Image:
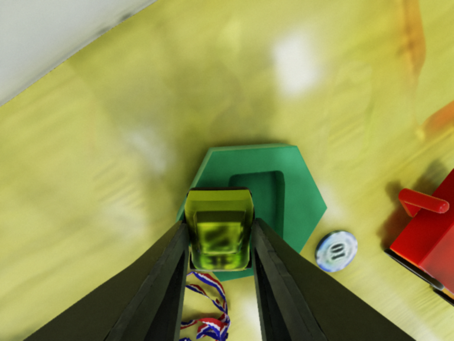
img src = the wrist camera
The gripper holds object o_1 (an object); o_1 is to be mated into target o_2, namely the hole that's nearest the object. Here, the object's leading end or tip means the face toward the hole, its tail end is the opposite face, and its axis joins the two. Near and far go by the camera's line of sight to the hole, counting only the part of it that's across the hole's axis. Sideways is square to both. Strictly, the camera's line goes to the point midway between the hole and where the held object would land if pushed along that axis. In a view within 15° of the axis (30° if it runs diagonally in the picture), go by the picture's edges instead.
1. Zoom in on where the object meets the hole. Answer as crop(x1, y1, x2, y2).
crop(110, 121, 330, 341)
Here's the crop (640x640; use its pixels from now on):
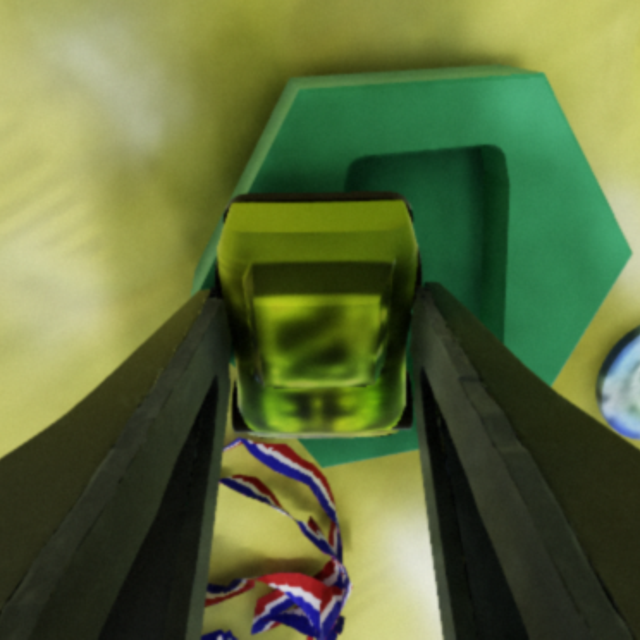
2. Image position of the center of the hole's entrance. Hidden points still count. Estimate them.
(428, 282)
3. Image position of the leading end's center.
(321, 318)
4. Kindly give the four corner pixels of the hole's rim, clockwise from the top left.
(339, 157), (511, 142), (502, 386), (350, 413)
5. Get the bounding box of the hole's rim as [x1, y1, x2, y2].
[339, 142, 511, 413]
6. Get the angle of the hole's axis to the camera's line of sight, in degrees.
34.4°
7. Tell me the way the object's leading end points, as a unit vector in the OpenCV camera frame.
[-0.02, -0.40, 0.92]
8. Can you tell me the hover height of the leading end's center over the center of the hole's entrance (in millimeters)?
8.0 mm
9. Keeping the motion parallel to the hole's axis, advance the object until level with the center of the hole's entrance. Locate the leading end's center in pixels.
(315, 297)
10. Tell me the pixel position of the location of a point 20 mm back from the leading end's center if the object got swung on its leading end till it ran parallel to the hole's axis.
(341, 387)
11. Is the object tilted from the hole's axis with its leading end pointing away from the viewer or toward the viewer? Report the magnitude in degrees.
Toward, 5.1°
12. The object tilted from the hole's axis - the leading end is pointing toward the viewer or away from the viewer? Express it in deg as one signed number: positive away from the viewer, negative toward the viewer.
-5.1
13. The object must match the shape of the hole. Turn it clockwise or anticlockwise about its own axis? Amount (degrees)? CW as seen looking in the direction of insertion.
Anticlockwise, 1.0°
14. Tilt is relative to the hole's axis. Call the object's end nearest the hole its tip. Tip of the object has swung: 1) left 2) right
2
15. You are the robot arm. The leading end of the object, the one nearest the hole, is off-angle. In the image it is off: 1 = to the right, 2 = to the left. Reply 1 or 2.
1
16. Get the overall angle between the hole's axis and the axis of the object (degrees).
13.9°
